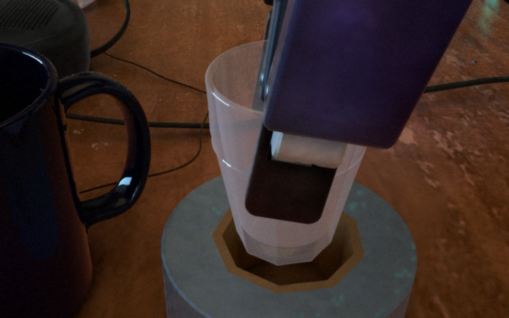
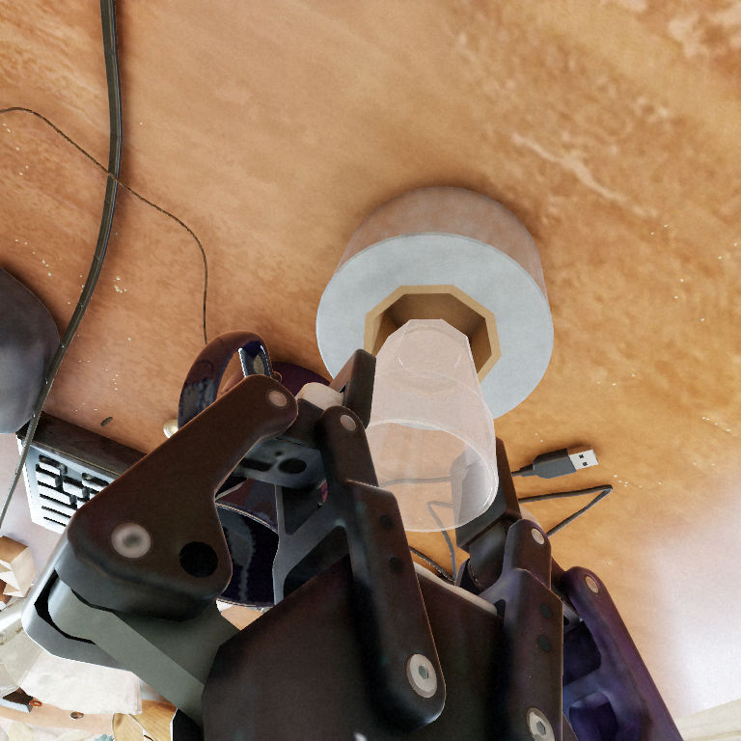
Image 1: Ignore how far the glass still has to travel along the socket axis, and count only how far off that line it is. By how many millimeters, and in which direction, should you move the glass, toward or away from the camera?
1.1 mm away from the camera
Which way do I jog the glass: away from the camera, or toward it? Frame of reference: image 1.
away
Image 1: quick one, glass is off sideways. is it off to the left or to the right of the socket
to the left
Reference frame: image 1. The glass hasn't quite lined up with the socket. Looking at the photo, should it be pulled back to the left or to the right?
It should be pulled back to the right.
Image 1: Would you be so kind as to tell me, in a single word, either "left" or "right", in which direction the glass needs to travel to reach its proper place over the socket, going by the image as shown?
right
